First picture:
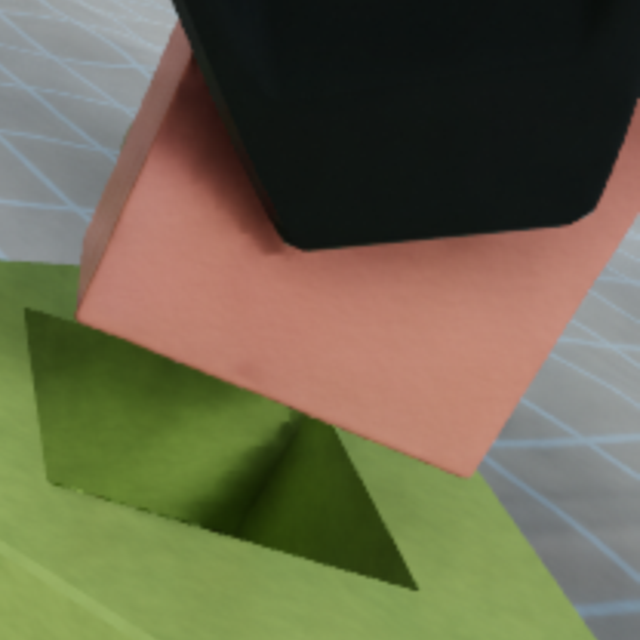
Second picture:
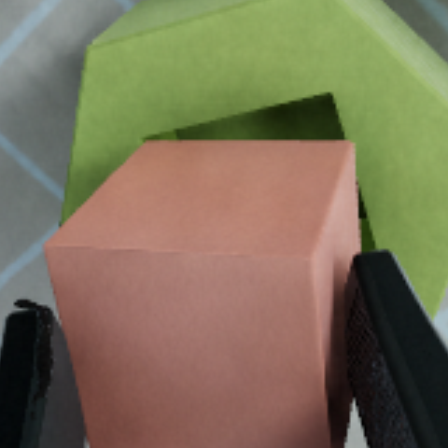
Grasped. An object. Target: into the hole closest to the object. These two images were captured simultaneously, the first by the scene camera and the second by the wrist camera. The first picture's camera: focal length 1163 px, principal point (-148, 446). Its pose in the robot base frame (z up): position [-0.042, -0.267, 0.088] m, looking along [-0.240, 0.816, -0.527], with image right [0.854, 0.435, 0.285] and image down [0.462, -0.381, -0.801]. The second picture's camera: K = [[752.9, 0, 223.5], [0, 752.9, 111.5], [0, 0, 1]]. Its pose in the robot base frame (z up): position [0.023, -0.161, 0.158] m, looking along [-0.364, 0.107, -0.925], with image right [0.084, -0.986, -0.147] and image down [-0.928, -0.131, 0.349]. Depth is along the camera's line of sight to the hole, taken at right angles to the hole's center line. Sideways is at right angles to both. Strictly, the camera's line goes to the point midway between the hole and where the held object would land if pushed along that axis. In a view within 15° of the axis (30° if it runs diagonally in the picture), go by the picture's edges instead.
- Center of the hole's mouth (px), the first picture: (200, 433)
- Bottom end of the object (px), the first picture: (246, 345)
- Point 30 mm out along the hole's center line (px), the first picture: (353, 155)
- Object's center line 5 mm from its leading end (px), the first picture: (271, 298)
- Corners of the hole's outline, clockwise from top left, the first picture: (23, 306), (317, 396), (423, 593), (45, 482)
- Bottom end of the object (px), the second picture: (256, 235)
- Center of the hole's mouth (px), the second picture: (261, 205)
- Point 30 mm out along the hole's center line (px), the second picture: (240, 302)
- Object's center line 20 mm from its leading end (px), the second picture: (222, 304)
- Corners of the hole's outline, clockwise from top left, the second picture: (137, 138), (331, 90), (383, 271), (200, 305)
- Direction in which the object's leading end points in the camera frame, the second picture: [0.28, -0.35, 0.89]
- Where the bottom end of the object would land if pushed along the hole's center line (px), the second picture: (262, 206)
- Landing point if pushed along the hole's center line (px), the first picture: (198, 433)

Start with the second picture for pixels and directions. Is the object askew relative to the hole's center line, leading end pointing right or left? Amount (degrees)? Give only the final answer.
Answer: 8 deg right

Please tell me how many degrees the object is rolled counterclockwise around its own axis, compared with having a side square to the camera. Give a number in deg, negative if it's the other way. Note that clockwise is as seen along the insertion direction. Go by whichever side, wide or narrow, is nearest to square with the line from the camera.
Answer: 29

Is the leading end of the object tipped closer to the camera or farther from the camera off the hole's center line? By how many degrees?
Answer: 2 deg closer

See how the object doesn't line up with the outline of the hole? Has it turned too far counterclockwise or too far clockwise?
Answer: clockwise

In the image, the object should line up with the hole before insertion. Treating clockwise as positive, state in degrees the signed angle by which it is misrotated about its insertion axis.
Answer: +11°
